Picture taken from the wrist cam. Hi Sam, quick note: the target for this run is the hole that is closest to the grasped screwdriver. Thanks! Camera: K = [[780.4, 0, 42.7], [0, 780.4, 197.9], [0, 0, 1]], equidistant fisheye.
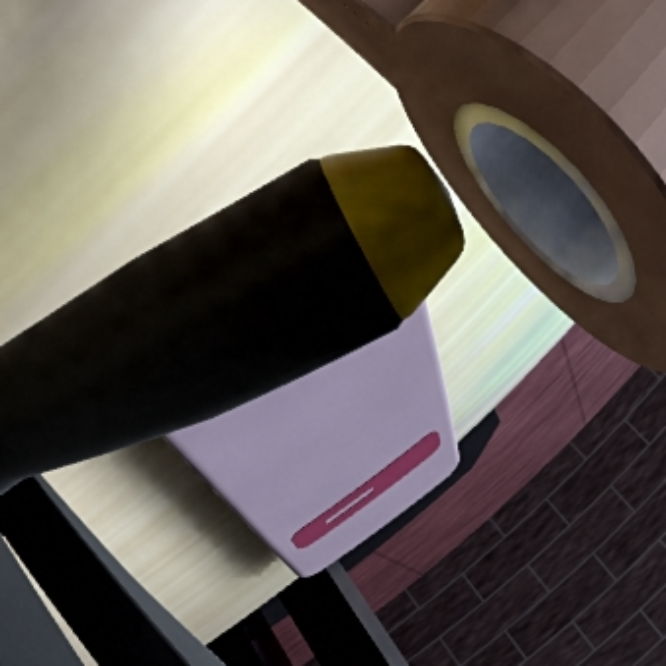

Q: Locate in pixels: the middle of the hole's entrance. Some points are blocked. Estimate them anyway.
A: (541,205)
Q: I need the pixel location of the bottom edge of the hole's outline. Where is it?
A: (608,285)
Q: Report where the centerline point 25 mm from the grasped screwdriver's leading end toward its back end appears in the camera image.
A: (270,287)
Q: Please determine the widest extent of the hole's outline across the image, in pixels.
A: 208
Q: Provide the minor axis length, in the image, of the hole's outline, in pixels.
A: 72
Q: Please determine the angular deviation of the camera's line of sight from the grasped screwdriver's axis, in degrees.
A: 87
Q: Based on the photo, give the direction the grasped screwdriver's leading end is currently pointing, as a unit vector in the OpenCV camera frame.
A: [0.79, -0.48, -0.39]
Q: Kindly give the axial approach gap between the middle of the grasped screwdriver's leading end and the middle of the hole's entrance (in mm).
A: 5.9
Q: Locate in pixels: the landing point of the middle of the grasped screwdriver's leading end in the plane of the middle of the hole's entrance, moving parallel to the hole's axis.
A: (481,157)
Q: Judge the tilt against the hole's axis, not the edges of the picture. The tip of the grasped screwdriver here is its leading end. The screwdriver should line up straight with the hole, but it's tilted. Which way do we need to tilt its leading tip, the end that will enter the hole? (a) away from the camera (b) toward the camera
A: a
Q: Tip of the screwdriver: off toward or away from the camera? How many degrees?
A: Toward, 12°
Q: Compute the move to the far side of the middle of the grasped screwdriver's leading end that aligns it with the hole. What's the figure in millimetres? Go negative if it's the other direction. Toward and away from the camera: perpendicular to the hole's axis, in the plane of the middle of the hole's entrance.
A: -4.5
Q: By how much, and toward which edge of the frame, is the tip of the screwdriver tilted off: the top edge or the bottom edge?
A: 14° toward the bottom edge
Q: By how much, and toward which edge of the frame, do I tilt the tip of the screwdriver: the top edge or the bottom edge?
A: 14° toward the top edge
